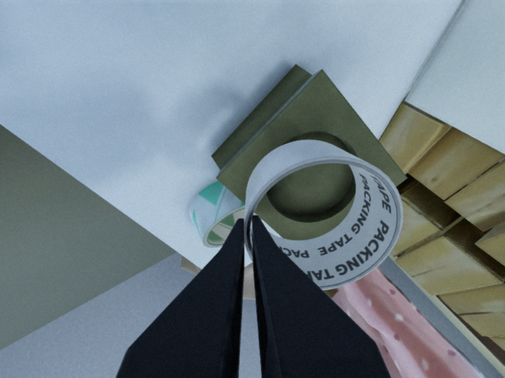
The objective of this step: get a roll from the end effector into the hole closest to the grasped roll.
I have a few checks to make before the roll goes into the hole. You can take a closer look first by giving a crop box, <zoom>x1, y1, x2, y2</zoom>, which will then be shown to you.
<zoom>190, 80, 430, 320</zoom>
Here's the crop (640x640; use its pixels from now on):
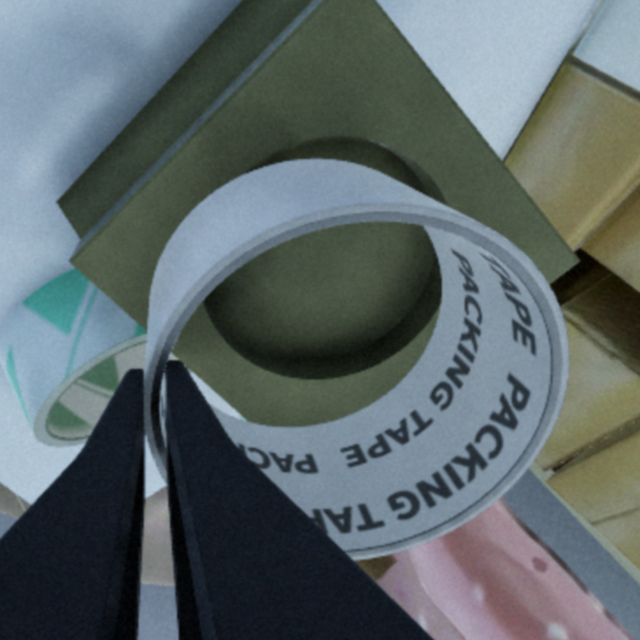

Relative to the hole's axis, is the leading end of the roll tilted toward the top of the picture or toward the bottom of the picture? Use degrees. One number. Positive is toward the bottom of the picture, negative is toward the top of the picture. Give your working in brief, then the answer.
Leading end at (300, 311)
30 mm back along its center line: (330, 367)
If it were straight, that would be at (330, 362)
The difference has a component of 4.3 px toward the bottom of the picture
At about 3.99 px/mm, that's 4.3 / 3.99 = 1.1 mm
Its back end leans asin(1.1 / 30) = 2° that way, so its leading end points toward the top of the picture
Answer: -2

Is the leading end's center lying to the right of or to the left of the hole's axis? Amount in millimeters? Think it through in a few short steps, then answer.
Leading end at (300, 311), hole at (326, 267)
Gap along the axis ≈ 33.6 mm
Pushed straight in, it lands at (277, 272)
Its miss has a component of 48.5 px left
Scale that way ≈ 3.02 px/mm
Offset = 48.5 / 3.02 = 16.1 mm
Answer: left, 16.1 mm
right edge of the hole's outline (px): (453, 267)
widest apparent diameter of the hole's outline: 263 px
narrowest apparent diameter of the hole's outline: 234 px
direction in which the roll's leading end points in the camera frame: [0.00, -0.38, 0.92]
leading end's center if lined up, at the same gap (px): (359, 305)
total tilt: 2°
